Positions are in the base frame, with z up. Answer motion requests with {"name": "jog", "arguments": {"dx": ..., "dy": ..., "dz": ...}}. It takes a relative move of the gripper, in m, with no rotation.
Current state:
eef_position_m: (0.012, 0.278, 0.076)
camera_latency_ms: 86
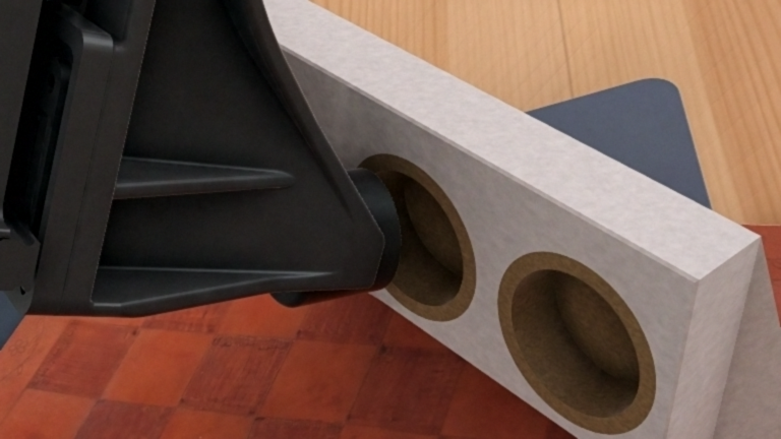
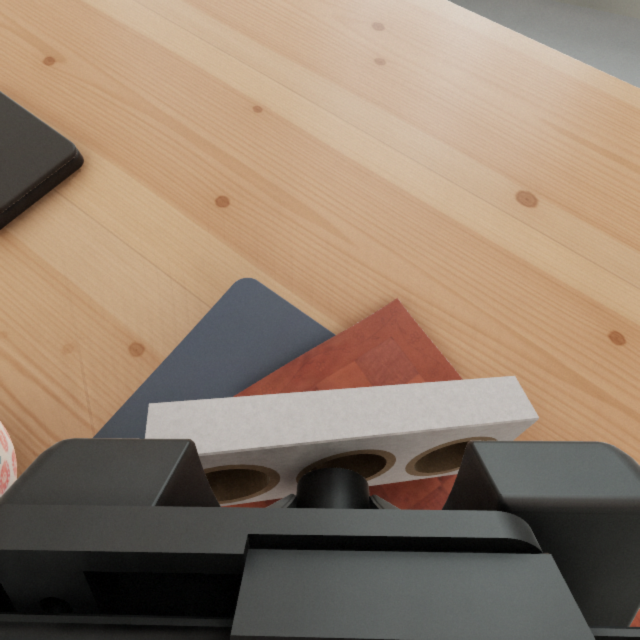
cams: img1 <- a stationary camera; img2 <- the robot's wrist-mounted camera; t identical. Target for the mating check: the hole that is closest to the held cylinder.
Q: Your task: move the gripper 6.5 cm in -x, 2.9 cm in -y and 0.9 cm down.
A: {"name": "jog", "arguments": {"dx": -0.065, "dy": -0.029, "dz": -0.009}}
